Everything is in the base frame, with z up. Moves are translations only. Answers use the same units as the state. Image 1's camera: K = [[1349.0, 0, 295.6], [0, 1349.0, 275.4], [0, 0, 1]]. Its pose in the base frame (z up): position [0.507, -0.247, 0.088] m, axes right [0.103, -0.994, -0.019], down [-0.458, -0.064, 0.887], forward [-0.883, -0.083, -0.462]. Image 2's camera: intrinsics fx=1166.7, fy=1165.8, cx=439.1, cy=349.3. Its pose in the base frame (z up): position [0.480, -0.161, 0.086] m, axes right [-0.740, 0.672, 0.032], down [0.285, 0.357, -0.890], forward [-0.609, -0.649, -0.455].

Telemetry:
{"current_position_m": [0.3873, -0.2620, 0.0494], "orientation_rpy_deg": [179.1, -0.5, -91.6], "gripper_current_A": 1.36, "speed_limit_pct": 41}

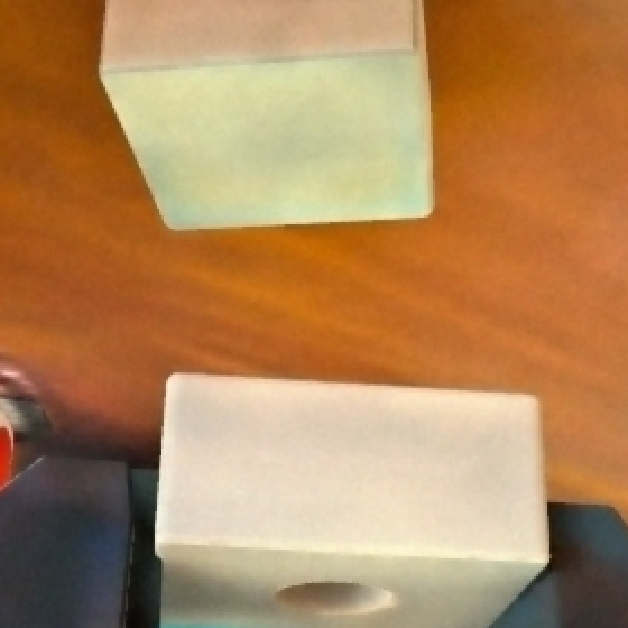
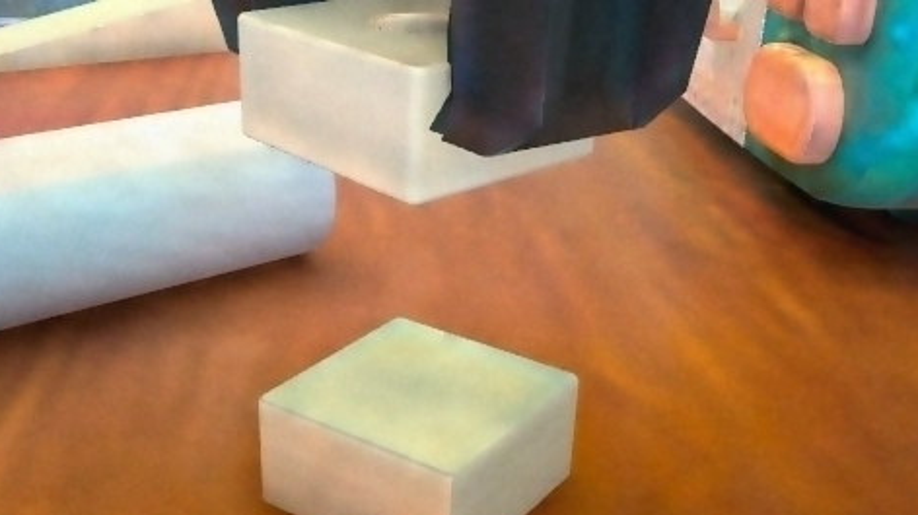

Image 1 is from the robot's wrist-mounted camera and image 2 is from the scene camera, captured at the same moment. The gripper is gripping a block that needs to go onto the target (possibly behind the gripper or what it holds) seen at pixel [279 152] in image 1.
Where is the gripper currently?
[0.3873, -0.2620, 0.0494]

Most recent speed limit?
41%

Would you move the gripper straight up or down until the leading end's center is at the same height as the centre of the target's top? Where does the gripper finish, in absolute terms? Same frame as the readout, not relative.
[0.3873, -0.2620, 0.0207]

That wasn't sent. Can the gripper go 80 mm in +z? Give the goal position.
[0.3873, -0.2620, 0.1294]
